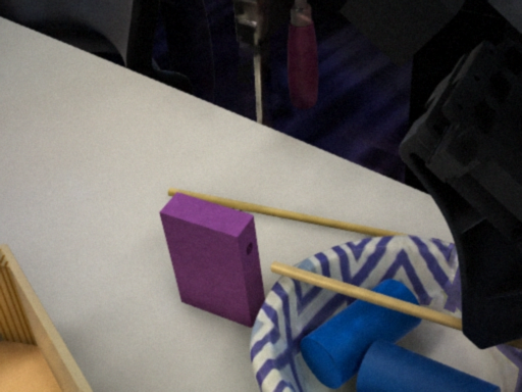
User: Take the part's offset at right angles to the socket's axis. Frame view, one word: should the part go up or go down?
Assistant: up
